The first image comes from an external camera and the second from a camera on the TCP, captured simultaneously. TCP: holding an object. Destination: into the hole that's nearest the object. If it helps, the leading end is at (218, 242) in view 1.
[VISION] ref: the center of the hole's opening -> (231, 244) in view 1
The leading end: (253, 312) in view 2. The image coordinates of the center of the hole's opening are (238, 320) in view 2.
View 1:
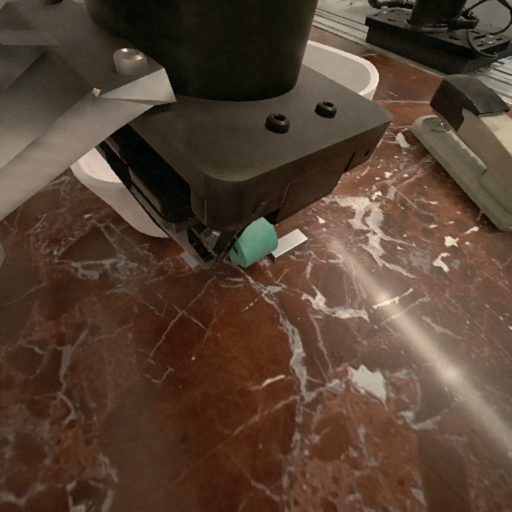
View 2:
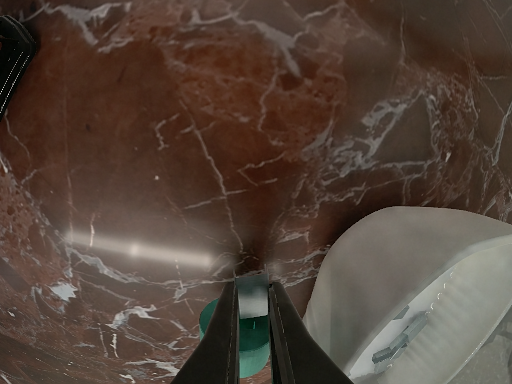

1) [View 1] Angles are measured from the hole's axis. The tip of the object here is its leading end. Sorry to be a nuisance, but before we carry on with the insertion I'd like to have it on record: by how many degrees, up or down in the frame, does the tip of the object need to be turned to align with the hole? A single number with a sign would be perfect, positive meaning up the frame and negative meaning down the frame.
-7.5°
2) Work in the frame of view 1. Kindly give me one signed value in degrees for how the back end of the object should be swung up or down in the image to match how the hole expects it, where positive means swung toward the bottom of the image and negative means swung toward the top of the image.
-7.5°
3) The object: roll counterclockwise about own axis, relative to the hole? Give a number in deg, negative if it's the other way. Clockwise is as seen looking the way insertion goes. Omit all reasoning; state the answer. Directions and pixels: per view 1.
13.2
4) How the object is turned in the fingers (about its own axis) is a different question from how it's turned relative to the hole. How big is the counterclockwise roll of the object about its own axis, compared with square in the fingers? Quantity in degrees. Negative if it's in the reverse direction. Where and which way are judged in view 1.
7.8
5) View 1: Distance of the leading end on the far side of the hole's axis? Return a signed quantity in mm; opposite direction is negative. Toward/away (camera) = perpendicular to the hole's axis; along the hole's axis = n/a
3
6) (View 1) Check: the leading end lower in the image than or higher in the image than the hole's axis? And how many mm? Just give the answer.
Higher, 5 mm
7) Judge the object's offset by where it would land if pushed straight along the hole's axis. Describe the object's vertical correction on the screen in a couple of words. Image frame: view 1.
Move it down
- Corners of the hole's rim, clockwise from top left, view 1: (224, 232), (237, 250), (237, 256), (225, 238)
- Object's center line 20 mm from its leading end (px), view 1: (192, 261)
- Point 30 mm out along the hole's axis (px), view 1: (188, 268)
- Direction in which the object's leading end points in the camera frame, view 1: [0.73, -0.60, 0.33]
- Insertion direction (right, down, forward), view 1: [0.82, -0.49, 0.28]
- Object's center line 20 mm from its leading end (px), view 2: (251, 277)
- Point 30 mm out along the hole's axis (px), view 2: (244, 268)
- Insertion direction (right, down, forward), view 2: [-0.11, 0.93, 0.34]
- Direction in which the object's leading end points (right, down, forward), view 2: [0.04, 0.94, 0.35]
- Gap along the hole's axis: 6 mm
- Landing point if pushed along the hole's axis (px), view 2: (251, 321)
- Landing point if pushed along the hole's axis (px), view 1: (226, 237)
